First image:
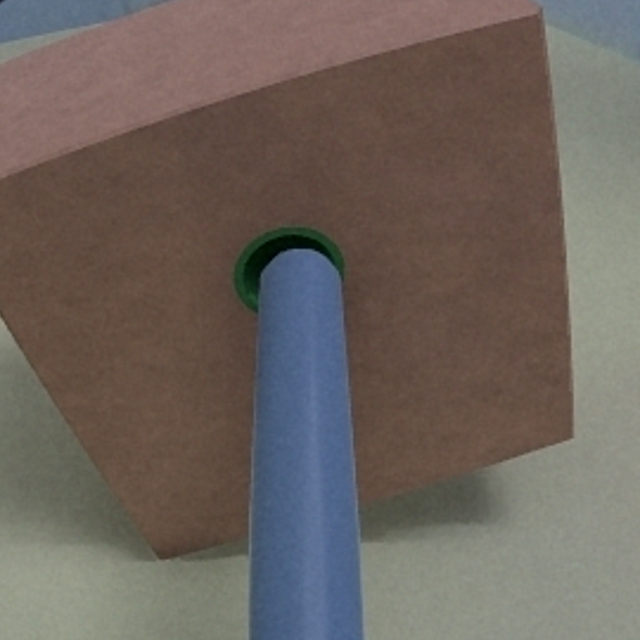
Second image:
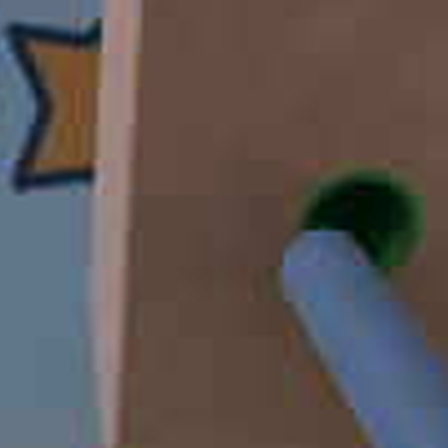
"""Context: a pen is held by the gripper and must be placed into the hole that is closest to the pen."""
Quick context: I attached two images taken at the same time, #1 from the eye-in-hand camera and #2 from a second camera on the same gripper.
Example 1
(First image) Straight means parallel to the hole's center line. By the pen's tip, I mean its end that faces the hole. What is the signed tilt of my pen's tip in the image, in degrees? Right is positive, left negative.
11°
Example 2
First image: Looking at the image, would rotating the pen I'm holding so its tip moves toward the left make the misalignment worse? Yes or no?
No
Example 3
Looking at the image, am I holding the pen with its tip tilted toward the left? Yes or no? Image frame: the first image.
No
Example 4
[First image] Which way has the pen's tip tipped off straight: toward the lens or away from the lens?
Toward the lens, by 18°.
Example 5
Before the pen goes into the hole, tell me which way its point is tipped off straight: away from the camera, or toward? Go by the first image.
Toward
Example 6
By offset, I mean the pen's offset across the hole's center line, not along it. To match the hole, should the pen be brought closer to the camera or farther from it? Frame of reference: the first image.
Farther
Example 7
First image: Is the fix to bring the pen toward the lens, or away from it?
Away from the lens, 8 mm.
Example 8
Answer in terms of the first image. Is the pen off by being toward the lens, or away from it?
Toward the lens, 8 mm.
